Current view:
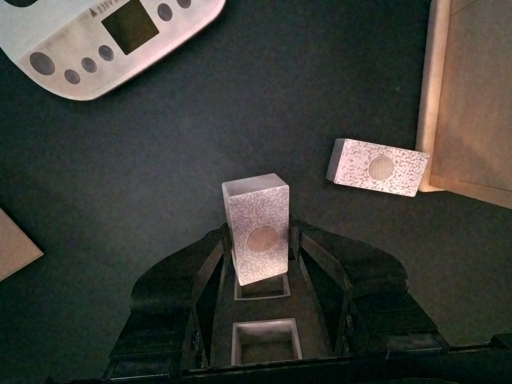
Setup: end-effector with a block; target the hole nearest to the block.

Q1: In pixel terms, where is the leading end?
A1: (260, 268)

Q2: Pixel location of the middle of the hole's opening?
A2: (261, 282)

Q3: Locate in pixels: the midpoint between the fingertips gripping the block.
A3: (258, 224)

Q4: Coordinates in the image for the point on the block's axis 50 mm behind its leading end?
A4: (255, 212)

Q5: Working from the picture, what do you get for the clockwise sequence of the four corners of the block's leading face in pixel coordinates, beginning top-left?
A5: (233, 265), (276, 253), (287, 272), (240, 286)

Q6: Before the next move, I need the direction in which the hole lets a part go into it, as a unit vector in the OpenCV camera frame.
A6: [0.08, 0.82, 0.56]

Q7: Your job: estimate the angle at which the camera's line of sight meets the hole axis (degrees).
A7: 33°

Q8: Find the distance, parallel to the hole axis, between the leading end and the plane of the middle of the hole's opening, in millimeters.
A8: 16.8 mm

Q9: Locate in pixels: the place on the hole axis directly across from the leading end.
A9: (259, 269)

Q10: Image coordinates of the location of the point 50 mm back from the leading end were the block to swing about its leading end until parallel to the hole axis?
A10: (254, 218)

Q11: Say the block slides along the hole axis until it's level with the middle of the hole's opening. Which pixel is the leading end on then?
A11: (261, 281)

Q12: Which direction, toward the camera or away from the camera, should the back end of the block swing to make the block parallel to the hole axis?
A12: toward

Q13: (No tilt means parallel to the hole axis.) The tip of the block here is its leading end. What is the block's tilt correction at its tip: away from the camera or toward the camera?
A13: The tip needs 7° away from the camera.

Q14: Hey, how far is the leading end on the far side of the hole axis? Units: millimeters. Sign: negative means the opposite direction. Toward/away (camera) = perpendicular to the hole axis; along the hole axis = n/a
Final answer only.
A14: 0.9

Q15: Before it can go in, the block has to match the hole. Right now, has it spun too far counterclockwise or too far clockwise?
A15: counterclockwise

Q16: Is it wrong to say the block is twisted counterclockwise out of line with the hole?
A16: No

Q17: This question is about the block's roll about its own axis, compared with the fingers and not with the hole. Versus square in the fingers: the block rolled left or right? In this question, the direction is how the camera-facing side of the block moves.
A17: right
